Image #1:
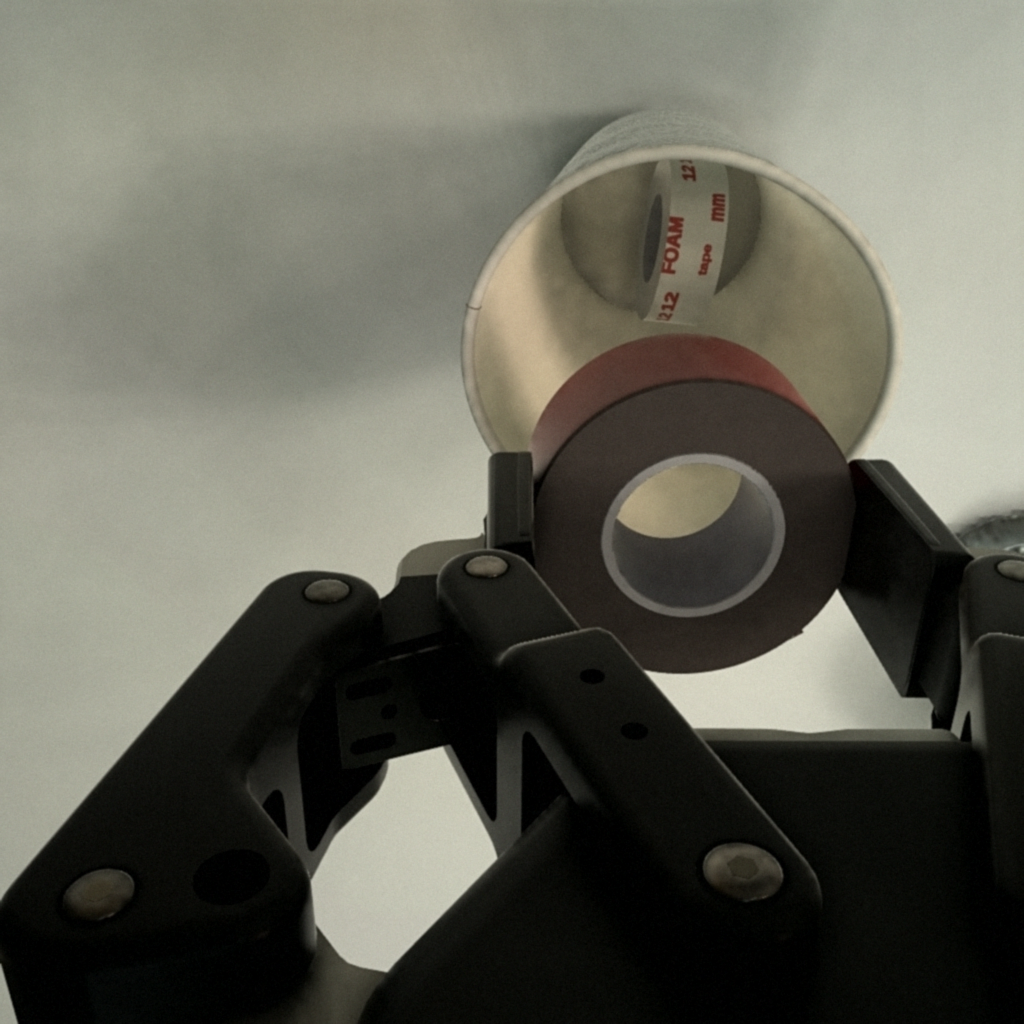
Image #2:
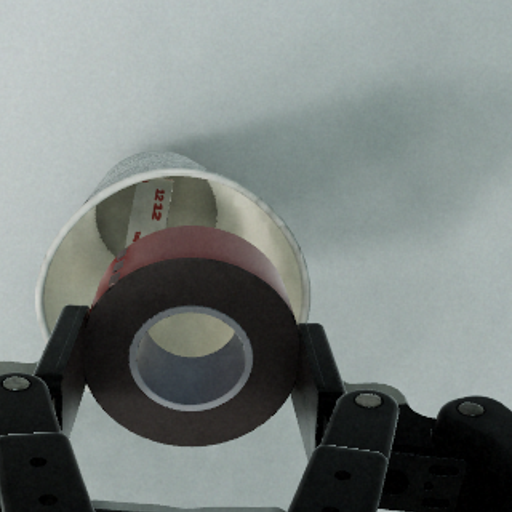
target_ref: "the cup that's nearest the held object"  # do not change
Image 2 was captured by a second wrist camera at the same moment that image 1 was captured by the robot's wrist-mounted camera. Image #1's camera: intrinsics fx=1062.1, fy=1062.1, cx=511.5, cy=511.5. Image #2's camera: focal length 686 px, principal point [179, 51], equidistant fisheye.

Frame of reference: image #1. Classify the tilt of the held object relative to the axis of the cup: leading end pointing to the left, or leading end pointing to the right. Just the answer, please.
left

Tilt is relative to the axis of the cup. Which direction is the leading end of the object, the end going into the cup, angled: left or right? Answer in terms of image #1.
left

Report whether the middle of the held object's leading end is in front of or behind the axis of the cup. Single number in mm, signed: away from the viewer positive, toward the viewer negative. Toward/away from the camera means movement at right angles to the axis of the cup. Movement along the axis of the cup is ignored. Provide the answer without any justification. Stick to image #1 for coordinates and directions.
8

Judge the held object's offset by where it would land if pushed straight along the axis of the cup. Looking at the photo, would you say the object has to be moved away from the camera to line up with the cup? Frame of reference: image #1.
No

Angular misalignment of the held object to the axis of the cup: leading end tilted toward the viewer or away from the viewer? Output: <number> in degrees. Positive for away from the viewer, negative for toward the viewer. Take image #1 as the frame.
3

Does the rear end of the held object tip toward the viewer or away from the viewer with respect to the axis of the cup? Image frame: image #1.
toward

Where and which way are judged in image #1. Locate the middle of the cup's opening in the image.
[676, 368]

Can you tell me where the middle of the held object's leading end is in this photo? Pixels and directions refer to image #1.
[671, 475]

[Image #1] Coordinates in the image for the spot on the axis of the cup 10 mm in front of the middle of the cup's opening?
[678, 387]

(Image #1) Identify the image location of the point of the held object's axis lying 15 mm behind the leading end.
[684, 511]

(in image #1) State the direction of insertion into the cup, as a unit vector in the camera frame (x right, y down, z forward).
[0.10, -0.48, 0.87]

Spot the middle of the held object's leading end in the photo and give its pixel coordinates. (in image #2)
[190, 315]

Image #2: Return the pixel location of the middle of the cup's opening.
[175, 303]

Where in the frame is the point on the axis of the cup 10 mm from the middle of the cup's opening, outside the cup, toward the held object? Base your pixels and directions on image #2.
[177, 314]

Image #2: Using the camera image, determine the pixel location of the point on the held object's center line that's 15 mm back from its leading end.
[190, 340]

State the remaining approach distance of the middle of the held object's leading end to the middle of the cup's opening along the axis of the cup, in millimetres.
32 mm

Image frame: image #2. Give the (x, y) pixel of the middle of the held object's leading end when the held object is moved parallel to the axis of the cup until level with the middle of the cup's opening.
[181, 279]

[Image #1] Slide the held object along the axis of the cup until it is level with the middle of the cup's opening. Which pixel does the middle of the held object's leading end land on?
[666, 406]

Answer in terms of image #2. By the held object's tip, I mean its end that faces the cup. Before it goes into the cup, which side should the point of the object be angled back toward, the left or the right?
It should be angled back toward the left.

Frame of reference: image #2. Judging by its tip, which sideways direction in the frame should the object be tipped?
Left

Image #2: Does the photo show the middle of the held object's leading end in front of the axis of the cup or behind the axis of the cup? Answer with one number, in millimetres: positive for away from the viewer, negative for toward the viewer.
-8

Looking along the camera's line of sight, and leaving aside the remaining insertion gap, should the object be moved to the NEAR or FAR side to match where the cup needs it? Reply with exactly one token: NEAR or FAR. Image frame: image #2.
FAR
